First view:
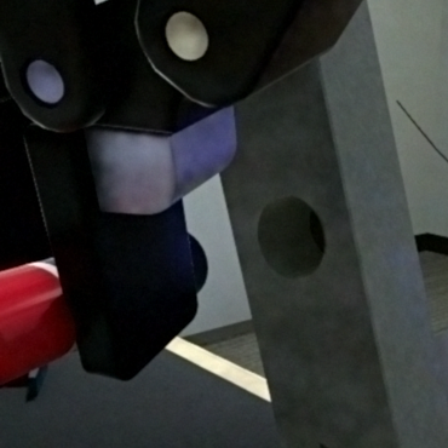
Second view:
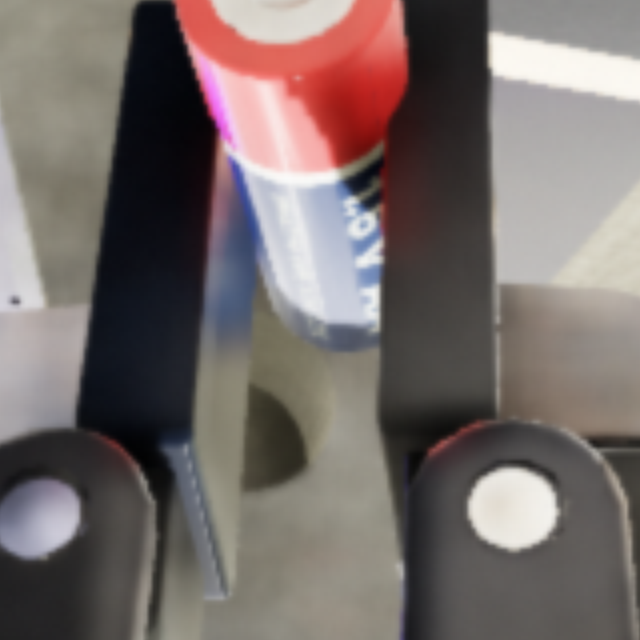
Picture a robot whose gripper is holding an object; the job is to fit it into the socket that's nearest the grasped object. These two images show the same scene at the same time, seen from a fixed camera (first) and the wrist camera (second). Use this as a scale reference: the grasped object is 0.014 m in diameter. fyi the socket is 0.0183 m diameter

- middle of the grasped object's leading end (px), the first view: (177, 263)
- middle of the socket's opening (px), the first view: (290, 237)
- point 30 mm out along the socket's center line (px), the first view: (186, 264)
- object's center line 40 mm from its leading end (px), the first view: (13, 322)
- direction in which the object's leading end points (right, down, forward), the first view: [0.28, -0.20, 0.94]
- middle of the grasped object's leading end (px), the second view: (349, 277)
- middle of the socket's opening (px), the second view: (243, 398)
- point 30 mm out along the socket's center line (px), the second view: (283, 273)
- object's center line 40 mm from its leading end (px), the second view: (300, 51)
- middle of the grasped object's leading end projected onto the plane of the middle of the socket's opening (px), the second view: (305, 385)
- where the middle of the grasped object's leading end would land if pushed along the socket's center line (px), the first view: (267, 240)

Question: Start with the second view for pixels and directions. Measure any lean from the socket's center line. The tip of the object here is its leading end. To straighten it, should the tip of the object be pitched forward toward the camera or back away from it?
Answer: The tip should be pitched forward toward the camera.

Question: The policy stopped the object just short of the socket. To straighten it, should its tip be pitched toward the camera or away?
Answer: Its tip should be pitched toward the camera.

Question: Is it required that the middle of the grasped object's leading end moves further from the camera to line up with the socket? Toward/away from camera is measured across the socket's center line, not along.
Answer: no

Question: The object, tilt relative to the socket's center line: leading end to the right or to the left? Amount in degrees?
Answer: right, 13°
